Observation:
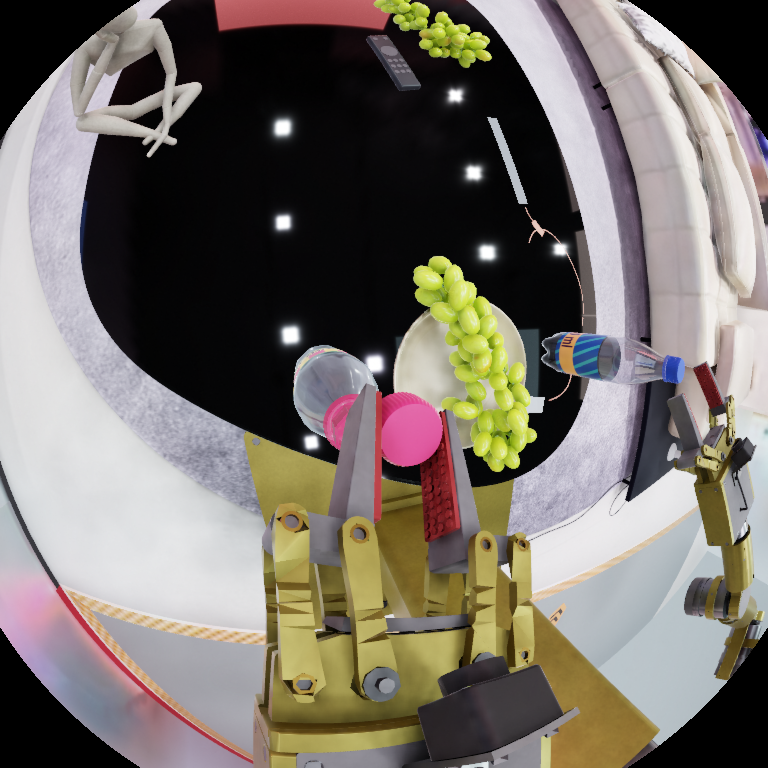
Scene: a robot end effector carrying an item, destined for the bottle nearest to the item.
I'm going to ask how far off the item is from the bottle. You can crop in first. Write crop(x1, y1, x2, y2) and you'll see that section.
crop(290, 330, 470, 510)
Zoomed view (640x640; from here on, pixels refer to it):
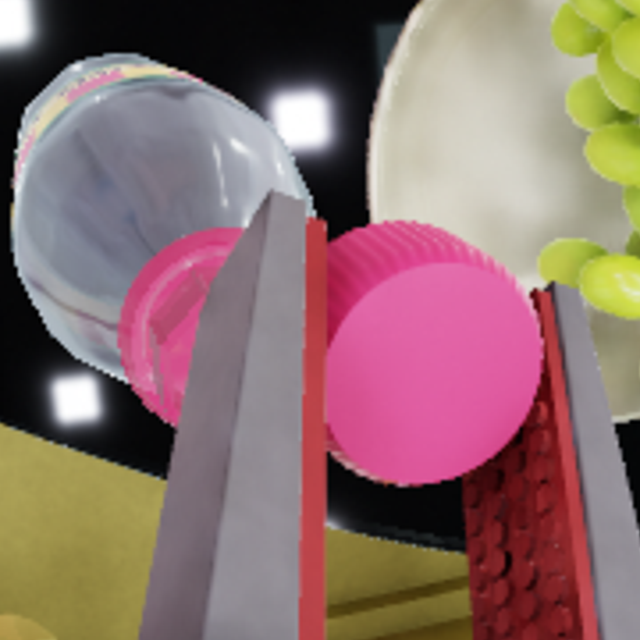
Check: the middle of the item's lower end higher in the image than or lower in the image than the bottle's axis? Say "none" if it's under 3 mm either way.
Higher
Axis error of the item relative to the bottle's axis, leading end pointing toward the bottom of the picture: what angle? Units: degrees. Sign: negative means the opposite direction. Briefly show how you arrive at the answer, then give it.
Leading end at [391, 335]
10 mm back along its center line: [417, 360]
If it were straight, that would be at [417, 359]
The difference has a component of 0.5 px toward the bottom of the picture
At about 7.88 px/mm, that's 0.5 / 7.88 = 0.1 mm
Its rear end leans asin(0.1 / 10) = 1° that way, so its leading end points toward the top of the picture
=> -1
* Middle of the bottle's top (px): [249, 370]
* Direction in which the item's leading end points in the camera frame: [-0.27, -0.18, 0.95]
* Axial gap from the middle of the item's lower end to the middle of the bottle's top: 9.0 mm
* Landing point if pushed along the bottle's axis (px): [369, 316]
